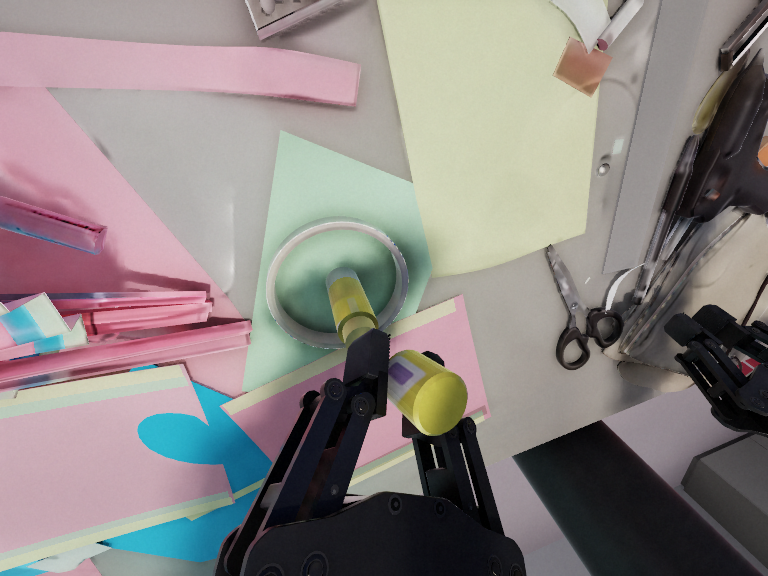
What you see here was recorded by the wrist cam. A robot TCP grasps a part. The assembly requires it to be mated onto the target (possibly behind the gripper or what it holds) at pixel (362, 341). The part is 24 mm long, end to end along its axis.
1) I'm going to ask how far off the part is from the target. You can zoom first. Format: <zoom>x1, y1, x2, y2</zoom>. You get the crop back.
<zoom>260, 240, 510, 490</zoom>
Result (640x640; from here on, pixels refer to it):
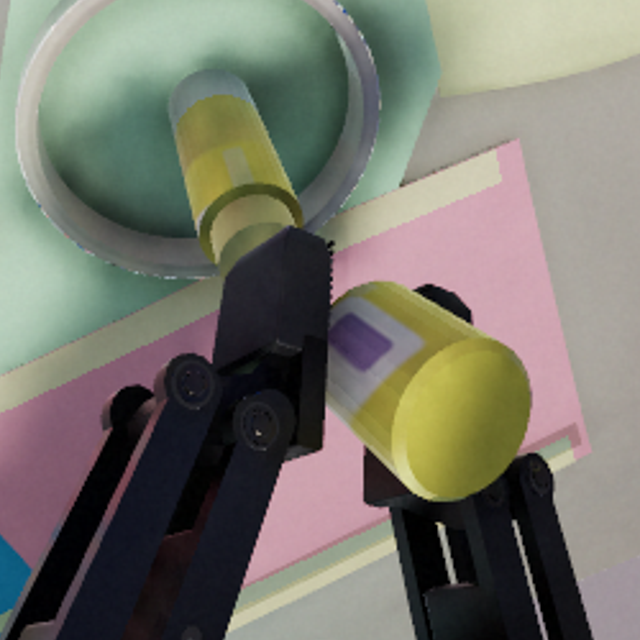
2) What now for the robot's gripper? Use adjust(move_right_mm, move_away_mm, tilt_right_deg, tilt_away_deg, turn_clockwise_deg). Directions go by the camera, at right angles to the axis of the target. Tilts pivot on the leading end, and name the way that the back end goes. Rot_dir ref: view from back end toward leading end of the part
adjust(-11.1, 4.6, -16, 14, 0)
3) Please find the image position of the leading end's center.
(371, 349)
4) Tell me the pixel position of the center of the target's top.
(262, 259)
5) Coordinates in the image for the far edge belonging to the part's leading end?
(396, 403)
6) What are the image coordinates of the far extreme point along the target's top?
(275, 290)
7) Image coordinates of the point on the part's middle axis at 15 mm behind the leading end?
(428, 392)
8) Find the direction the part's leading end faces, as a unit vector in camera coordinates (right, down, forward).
[-0.44, -0.14, 0.89]
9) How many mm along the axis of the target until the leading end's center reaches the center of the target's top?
35.0 mm
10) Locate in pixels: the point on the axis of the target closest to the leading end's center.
(309, 399)
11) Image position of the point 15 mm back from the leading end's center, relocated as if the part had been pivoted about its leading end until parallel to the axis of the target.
(407, 427)
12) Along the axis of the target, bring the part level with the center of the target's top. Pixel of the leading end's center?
(310, 217)
